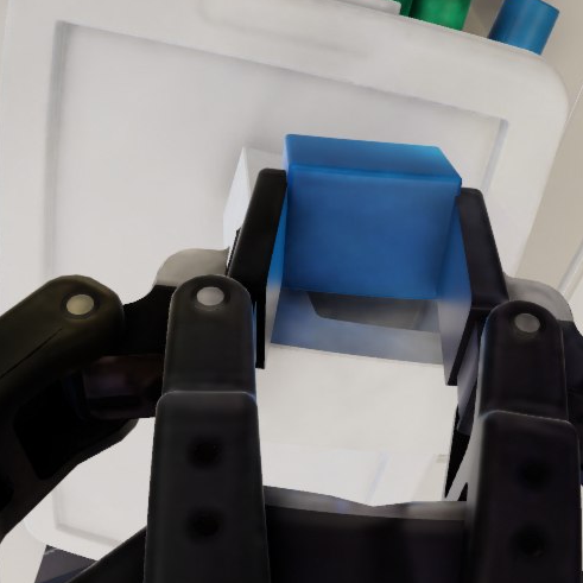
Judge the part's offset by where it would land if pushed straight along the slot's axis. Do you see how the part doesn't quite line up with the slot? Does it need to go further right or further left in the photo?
It needs to go further right.
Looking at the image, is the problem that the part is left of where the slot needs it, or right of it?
It's left of it.
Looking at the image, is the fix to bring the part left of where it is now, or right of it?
The fix is to bring it right.
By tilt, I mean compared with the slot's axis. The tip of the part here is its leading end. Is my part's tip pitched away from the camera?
Yes.
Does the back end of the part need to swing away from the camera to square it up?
Yes
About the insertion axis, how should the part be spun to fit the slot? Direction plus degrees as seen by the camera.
CCW 10°
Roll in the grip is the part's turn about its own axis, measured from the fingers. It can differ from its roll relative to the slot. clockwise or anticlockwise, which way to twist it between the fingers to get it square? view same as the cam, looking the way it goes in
clockwise
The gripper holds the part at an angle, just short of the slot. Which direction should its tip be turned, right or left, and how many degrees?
Left, 11 degrees
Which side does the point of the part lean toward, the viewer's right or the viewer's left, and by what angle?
The viewer's right, 11°
